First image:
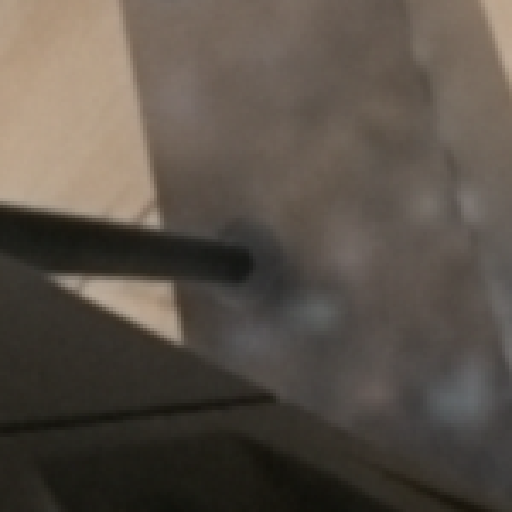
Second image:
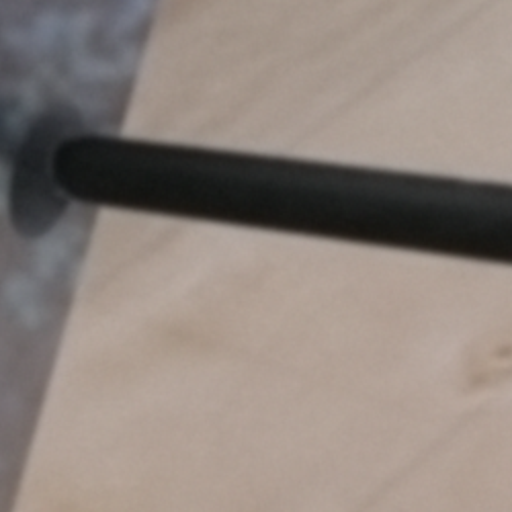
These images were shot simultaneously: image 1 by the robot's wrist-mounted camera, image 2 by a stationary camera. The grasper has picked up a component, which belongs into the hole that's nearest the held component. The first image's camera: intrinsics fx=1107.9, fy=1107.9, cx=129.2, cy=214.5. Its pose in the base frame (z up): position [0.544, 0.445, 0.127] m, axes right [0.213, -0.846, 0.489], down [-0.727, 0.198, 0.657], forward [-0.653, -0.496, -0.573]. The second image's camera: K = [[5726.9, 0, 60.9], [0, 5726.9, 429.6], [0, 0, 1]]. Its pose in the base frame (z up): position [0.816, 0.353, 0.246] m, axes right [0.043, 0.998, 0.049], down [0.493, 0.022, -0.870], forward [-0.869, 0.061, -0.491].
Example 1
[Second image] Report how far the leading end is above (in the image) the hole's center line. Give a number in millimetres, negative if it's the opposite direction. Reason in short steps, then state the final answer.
Leading end at [55, 165], hole at [47, 170]
Gap along the axis ≈ 0.6 mm
Pushed straight in, it lands at [47, 162]
Its miss has a component of 7.7 px toward the top of the picture
Scale that way ≈ 14.52 px/mm
Offset = 7.7 / 14.52 = 0.5 mm
So: 0.5
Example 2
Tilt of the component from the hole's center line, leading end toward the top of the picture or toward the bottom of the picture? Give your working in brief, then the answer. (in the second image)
Leading end at [55, 165]
30 mm back along its center line: [456, 216]
If it were straight, that would be at [437, 288]
The difference has a component of 74.4 px toward the top of the picture
At about 15.03 px/mm, that's 74.4 / 15.03 = 5.0 mm
Its tail end leans asin(5.0 / 30) = 10° that way, so its leading end points toward the bottom of the picture
So: down
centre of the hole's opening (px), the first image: [242, 261]
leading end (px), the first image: [243, 264]
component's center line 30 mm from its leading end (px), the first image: [77, 247]
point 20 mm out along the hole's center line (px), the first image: [137, 217]
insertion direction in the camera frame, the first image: [0.58, 0.24, 0.78]
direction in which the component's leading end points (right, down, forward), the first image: [0.56, 0.09, 0.82]
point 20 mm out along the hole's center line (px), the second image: [299, 252]
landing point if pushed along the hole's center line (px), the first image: [246, 265]
